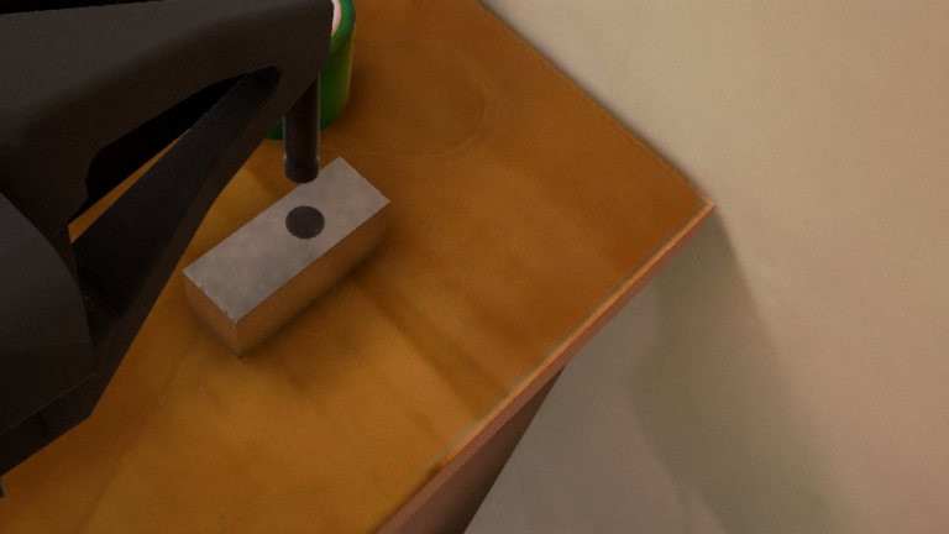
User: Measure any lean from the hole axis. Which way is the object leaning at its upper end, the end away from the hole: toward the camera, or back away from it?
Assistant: Back away from it
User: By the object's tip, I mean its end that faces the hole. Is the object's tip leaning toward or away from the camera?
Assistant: It's leaning toward the camera.
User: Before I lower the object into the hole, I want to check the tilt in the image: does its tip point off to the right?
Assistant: Yes
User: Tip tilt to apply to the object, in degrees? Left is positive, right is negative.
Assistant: +2°
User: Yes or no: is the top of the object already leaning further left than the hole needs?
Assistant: yes
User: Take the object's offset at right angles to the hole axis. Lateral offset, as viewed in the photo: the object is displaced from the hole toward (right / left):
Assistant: Left
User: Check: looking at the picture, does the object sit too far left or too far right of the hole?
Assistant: Too far left
